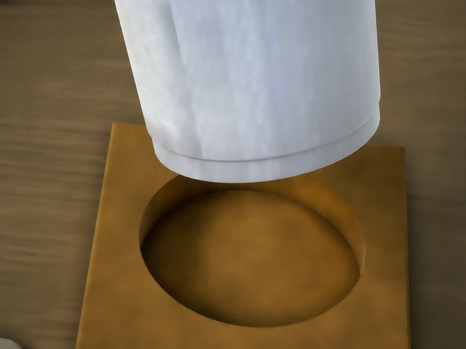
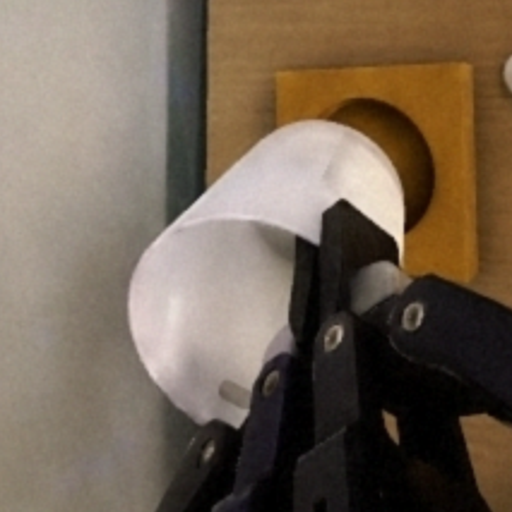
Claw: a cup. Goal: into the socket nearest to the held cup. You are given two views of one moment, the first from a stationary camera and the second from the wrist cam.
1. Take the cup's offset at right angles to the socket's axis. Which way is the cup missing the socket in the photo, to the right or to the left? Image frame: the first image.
It's missing it to the right.
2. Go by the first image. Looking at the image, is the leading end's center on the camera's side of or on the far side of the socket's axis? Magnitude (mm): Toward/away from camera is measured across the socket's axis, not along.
5.9 mm to the far side
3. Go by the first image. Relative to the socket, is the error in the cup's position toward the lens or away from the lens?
Away from the lens
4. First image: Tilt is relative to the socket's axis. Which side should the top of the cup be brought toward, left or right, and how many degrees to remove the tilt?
Right, 13.9°
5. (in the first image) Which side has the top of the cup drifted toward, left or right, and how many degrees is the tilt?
Left, 13.9°
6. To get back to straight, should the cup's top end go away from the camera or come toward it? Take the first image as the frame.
Toward
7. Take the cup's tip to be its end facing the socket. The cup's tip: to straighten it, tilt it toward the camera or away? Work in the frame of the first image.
Away, by 17.7°.
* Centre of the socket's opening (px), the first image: (252, 239)
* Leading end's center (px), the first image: (266, 130)
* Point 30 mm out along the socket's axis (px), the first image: (259, 167)
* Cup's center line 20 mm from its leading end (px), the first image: (255, 65)
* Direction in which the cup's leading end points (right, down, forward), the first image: [0.16, 0.88, 0.44]
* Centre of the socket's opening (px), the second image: (362, 170)
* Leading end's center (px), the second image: (322, 195)
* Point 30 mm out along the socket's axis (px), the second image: (334, 177)
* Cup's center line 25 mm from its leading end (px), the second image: (307, 226)
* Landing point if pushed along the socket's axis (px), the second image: (361, 182)
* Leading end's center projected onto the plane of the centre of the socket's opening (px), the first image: (256, 225)
